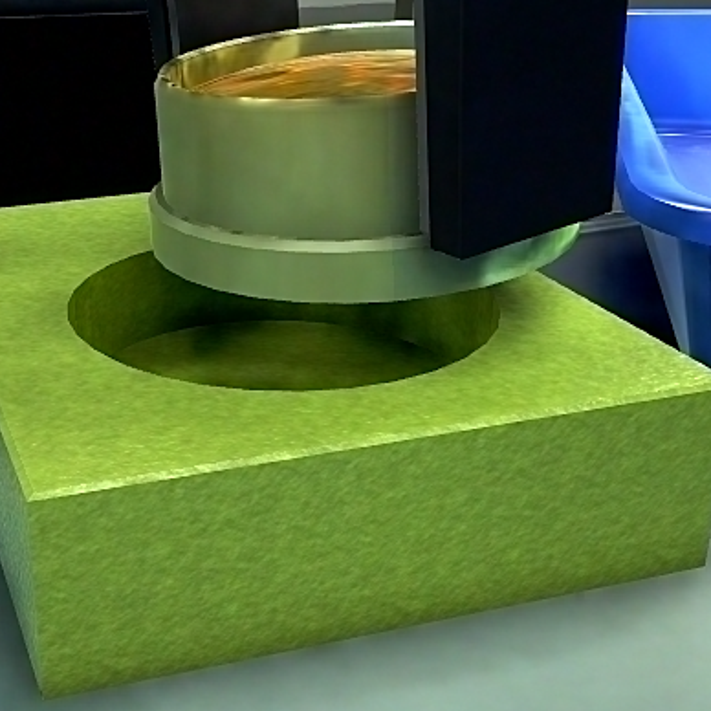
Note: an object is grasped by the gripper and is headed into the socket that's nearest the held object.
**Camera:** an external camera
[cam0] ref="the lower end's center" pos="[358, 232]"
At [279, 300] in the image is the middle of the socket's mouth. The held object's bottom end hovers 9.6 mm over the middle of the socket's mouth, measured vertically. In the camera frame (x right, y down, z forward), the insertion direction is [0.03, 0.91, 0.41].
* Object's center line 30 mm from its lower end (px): [354, 61]
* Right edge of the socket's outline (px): [499, 305]
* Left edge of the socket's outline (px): [70, 295]
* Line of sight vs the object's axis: 72 degrees
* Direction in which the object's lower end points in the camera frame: [0.10, 0.91, 0.41]
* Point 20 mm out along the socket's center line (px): [281, 189]
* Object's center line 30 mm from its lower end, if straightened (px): [366, 61]
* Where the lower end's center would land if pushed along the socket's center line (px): [356, 283]
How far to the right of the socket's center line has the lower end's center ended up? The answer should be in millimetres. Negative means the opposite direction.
13.5
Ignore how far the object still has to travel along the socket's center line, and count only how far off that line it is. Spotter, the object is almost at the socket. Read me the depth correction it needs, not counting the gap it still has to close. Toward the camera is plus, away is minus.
+9.7 mm
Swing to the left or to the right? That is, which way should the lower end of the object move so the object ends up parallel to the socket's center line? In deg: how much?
Left, 4 degrees
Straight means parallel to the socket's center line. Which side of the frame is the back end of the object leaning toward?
Left
